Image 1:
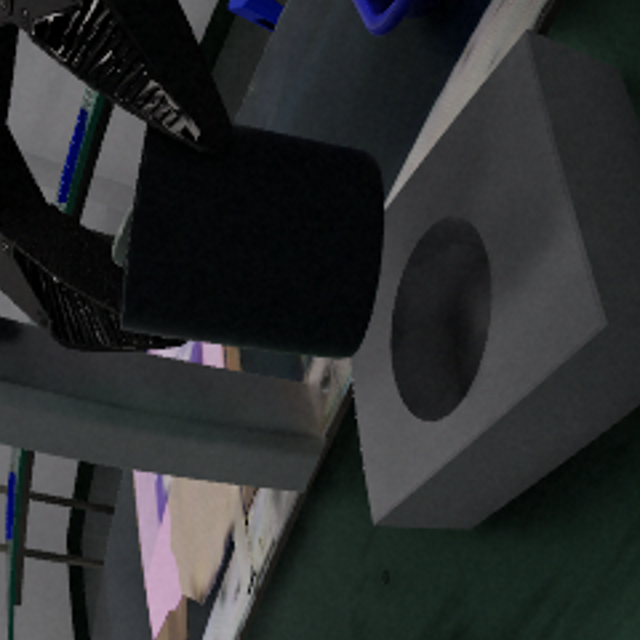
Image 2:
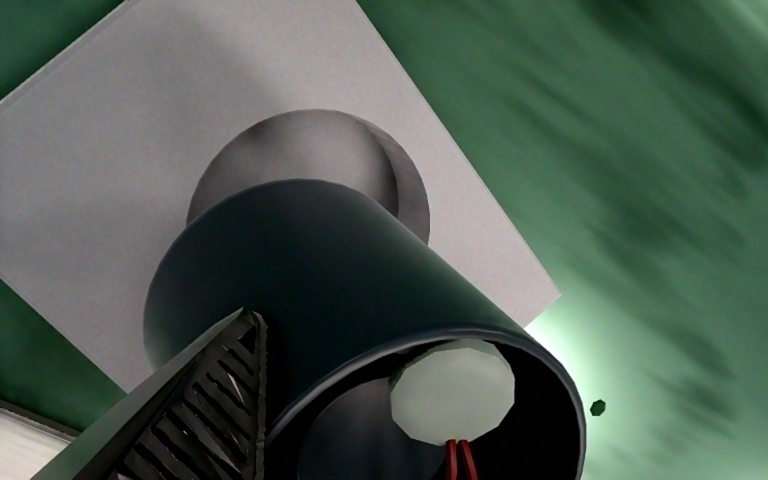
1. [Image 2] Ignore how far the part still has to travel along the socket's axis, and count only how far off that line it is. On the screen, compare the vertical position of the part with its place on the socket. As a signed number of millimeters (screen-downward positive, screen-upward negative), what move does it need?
-9 mm
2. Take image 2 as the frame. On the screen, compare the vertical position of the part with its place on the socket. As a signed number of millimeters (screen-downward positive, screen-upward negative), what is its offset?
+9 mm
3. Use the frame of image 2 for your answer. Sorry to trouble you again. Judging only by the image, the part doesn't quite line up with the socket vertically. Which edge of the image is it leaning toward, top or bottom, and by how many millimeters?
Bottom, 9 mm
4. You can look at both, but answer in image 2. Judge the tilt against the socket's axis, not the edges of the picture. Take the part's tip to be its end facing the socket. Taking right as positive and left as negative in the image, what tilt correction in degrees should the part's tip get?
4.8°
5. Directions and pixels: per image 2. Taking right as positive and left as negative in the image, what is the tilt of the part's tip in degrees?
-4.8°
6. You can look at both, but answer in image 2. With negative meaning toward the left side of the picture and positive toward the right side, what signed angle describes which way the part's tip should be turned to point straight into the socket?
+4.8°
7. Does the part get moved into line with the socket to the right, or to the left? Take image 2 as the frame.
right
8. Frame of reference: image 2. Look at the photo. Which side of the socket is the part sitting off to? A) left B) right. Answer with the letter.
A
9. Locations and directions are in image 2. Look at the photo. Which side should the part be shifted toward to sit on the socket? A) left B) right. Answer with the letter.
B
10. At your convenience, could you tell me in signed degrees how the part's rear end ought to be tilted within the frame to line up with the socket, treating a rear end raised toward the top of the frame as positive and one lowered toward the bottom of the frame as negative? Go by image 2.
+7.6°
